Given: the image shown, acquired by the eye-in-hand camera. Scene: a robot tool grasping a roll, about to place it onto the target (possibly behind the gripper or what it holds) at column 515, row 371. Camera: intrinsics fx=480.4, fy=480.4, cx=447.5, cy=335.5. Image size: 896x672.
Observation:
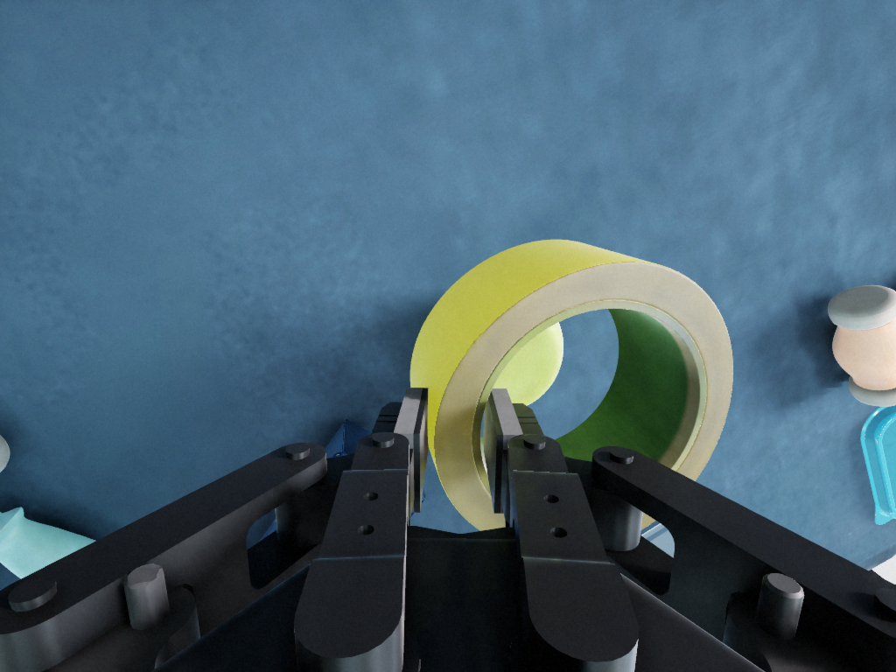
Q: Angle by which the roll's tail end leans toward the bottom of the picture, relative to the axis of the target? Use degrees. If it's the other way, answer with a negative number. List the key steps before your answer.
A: Leading end at (535, 365)
30 mm back along its center line: (567, 396)
If it were straight, that would be at (564, 396)
The difference has a component of 0.5 px toward the bottom of the picture
At about 2.57 px/mm, that's 0.5 / 2.57 = 0.2 mm
Its tail end leans asin(0.2 / 30) = 0° that way
So: 0

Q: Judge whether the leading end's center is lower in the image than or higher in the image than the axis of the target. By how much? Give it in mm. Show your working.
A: Leading end at (535, 365), target at (515, 371)
Gap along the axis ≈ 9.5 mm
Pushed straight on, it lands at (528, 356)
Its miss has a component of 13.5 px toward the top of the picture
Scale that way ≈ 2.15 px/mm
Offset = 13.5 / 2.15 = 6.3 mm
So: Higher, 6.3 mm

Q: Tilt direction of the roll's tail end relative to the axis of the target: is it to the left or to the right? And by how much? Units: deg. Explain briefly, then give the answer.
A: Leading end at (535, 365)
30 mm back along its center line: (567, 396)
If it were straight, that would be at (564, 396)
The difference has a component of 3.9 px to the right
At about 2.67 px/mm, that's 3.9 / 2.67 = 1.5 mm
Its tail end leans asin(1.5 / 30) = 3° that way, so its leading end points to the left
So: Right, 3 deg
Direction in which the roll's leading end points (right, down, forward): [-0.22, -0.31, 0.92]
